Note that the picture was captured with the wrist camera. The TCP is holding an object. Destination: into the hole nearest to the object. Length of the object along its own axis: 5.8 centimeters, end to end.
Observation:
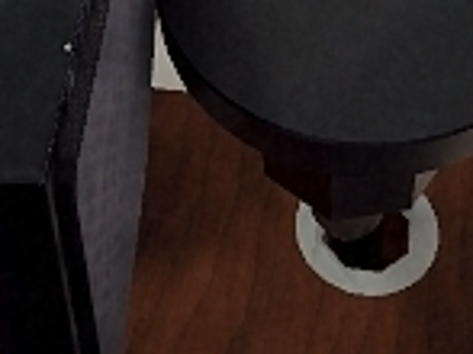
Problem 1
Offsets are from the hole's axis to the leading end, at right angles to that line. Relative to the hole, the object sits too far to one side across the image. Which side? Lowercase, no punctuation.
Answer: left

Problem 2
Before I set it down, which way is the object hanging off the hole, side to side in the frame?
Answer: Left

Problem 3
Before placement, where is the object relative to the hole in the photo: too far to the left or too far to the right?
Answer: It's too far to the left.

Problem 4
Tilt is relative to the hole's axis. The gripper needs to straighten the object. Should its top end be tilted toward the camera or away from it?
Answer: away

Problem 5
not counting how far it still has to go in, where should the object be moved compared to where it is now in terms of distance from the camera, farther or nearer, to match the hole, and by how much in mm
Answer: farther, 2.8 mm
